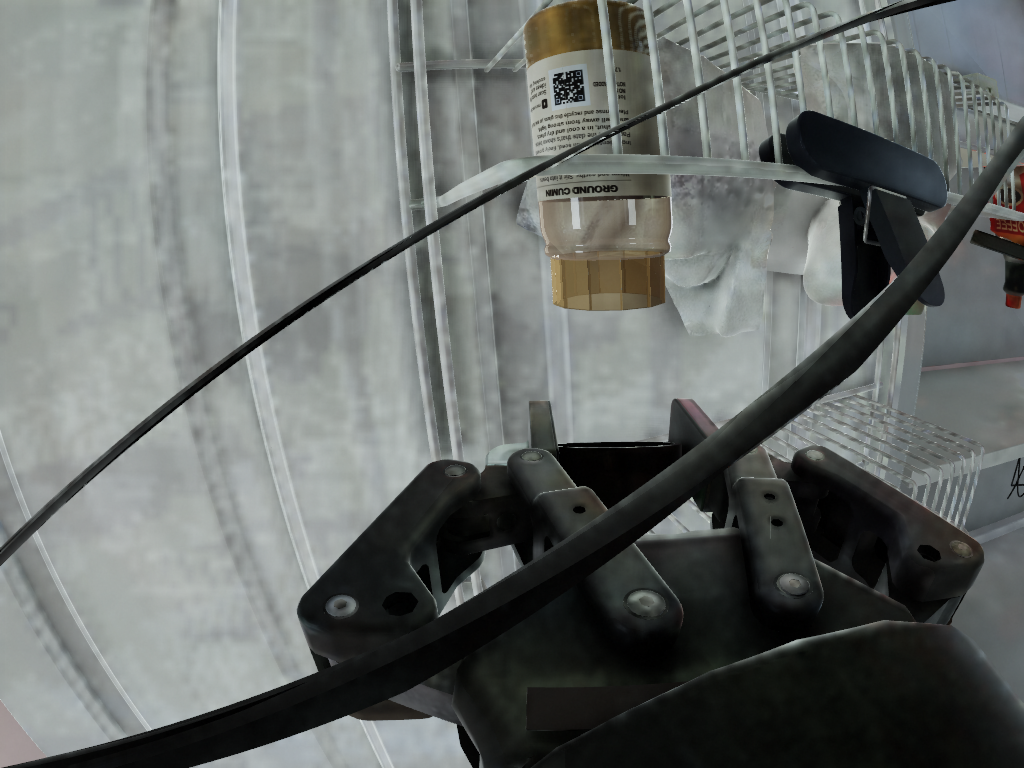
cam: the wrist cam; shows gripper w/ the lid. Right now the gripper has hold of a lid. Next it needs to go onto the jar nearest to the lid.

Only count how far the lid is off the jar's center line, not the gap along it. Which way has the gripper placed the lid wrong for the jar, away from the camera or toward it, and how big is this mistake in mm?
Toward the camera, 22.2 mm.
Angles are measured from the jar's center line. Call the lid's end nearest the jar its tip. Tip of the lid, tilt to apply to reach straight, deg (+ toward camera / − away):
22°
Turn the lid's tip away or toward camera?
toward
